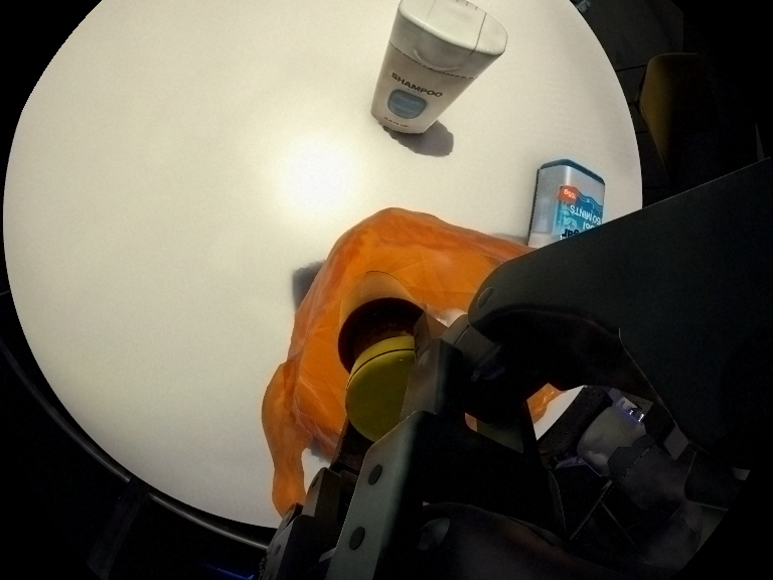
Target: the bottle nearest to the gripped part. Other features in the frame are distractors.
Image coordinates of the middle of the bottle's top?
(397, 371)

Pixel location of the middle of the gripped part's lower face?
(403, 384)

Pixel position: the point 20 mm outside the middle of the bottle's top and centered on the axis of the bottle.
(407, 398)

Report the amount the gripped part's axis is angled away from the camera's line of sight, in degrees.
34°

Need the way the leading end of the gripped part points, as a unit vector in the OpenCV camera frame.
[0.00, -0.25, 0.97]

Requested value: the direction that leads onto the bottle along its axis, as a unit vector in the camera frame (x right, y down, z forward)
[-0.14, -0.23, 0.96]

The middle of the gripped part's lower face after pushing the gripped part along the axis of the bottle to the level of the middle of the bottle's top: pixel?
(397, 367)

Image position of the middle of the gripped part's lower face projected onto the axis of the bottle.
(403, 389)

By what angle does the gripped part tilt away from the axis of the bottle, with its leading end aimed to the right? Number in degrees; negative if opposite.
+8

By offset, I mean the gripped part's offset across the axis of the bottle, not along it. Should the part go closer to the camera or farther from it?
Farther

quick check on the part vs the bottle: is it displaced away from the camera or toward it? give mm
toward the camera, 2.0 mm
